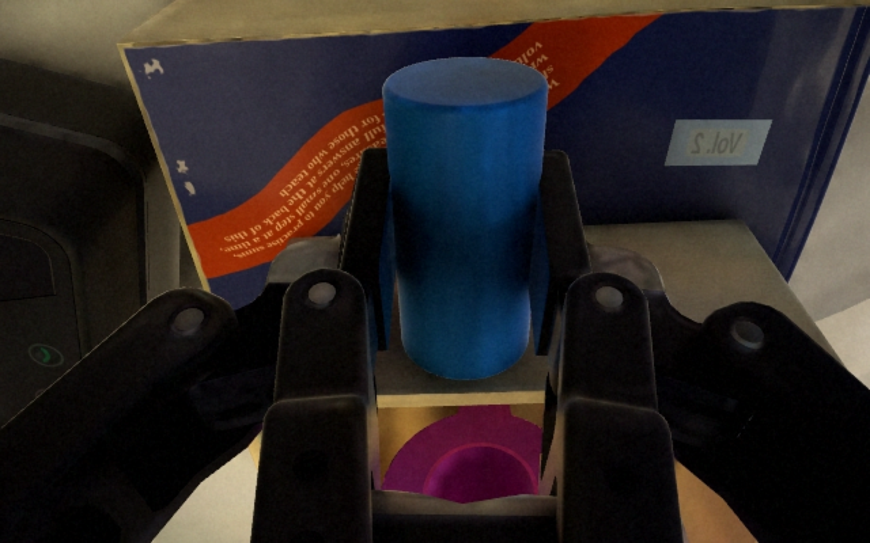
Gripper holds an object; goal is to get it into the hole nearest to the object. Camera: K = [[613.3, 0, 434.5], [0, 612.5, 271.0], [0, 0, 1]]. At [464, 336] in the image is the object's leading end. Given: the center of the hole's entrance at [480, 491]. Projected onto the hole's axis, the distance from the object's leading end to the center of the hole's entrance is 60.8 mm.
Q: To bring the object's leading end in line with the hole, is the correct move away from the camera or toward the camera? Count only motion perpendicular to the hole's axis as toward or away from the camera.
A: toward
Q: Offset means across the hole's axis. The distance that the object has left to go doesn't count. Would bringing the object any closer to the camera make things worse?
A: No
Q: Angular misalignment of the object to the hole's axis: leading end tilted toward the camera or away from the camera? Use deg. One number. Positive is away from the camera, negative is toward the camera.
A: -4
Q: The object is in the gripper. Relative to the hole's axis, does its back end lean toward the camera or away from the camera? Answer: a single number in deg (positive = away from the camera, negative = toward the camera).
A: 4
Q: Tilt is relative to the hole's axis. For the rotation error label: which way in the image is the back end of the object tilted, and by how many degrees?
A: Right, 4°
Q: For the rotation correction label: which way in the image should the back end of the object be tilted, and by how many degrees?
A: Left, 4°
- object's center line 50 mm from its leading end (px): [463, 131]
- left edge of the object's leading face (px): [401, 339]
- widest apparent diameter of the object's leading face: 126 px
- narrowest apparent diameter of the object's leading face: 84 px
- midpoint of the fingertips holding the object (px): [462, 181]
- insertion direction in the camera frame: [0.10, 0.78, 0.62]
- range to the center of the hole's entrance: 18.9 cm
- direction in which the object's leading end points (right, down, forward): [0.03, 0.82, 0.57]
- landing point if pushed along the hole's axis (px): [480, 484]
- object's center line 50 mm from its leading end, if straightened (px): [444, 140]
